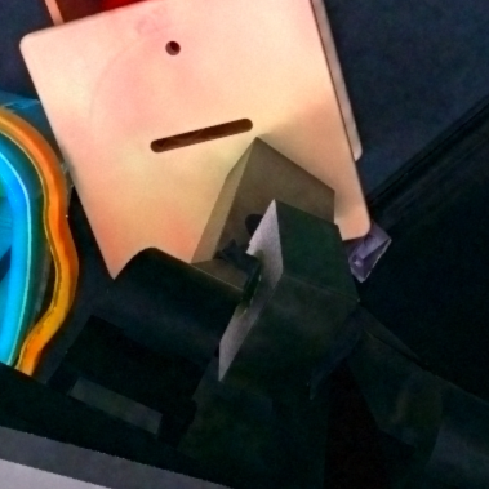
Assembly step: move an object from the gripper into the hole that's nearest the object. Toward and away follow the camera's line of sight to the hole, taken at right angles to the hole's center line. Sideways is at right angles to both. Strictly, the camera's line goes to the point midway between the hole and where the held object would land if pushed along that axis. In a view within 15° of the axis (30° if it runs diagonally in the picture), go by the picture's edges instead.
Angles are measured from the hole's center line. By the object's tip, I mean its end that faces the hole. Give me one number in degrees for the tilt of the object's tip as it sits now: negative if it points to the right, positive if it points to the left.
-9°

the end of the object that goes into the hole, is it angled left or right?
right

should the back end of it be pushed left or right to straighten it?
right

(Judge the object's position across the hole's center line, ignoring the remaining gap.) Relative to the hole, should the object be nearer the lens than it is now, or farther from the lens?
Farther

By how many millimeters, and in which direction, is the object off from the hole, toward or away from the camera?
2 mm toward the camera

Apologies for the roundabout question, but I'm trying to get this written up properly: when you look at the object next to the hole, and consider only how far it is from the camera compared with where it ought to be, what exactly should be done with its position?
Move it farther from the camera

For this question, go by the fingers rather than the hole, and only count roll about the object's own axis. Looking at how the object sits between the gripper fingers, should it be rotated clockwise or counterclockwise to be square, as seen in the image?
Clockwise

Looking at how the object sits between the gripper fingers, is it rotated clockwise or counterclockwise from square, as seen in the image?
Counterclockwise

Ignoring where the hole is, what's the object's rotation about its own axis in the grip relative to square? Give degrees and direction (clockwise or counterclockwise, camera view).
10° counterclockwise

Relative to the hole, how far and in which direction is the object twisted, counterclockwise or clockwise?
It's twisted 9° counterclockwise.

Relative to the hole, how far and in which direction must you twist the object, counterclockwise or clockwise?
Twist it 9° clockwise.

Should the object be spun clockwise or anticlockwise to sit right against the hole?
clockwise
